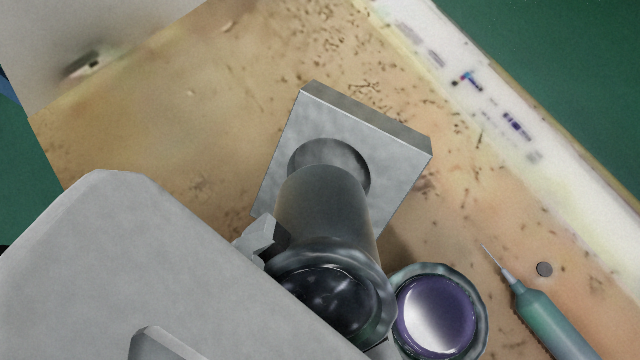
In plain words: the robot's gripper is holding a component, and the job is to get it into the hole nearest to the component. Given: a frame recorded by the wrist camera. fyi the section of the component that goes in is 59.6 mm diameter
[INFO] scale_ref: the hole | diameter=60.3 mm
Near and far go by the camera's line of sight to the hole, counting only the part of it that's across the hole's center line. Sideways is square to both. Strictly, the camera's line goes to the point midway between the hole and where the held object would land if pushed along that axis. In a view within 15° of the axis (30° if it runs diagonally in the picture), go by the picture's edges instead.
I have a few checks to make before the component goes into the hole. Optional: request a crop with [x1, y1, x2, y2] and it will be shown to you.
[140, 40, 460, 360]
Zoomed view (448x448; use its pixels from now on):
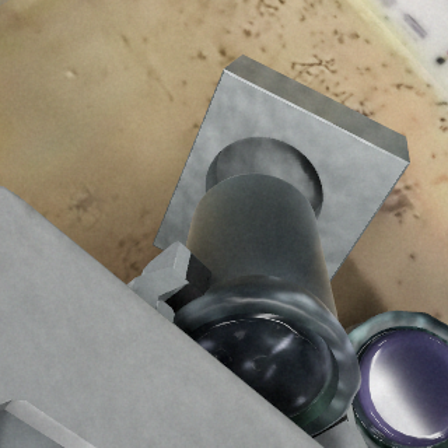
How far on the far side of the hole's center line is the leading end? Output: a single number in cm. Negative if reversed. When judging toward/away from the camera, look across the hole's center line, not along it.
0.93
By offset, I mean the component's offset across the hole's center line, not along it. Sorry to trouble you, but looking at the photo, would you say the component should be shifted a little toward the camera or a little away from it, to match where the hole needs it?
toward
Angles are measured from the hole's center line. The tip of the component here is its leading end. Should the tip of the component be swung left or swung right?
It should be swung right.
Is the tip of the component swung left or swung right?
It's swung left.
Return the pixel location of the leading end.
(254, 226)
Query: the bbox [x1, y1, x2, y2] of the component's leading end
[194, 171, 314, 276]
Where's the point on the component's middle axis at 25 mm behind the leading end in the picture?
(253, 255)
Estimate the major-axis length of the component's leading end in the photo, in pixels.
120
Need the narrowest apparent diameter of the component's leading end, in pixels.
104
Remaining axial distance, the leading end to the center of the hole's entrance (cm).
1.70 cm
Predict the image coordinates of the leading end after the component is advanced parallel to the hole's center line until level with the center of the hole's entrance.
(261, 211)
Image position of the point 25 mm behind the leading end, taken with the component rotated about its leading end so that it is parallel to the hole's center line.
(241, 254)
